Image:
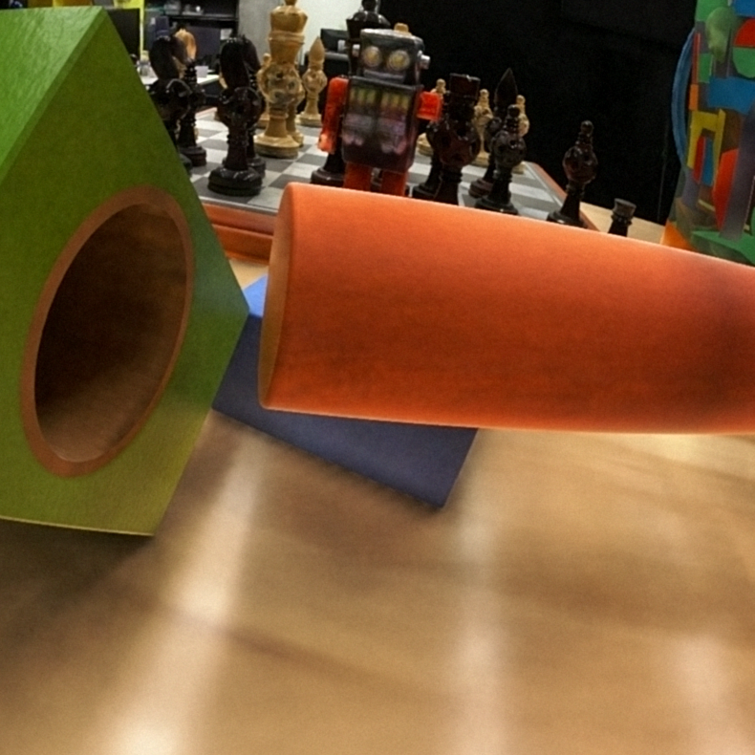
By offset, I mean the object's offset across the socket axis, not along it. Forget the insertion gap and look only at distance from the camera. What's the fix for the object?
Move it toward the camera.
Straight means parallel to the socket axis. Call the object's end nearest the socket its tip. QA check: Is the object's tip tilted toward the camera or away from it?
The tip is tilted 20° toward the camera.
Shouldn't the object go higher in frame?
No
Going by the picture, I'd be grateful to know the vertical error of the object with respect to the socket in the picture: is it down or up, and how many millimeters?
Up, 13 mm
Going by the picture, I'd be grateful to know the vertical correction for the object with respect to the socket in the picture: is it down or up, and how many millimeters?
Down, 13 mm
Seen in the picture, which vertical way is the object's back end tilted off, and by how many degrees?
Up, 10°
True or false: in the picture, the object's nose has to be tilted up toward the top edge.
True
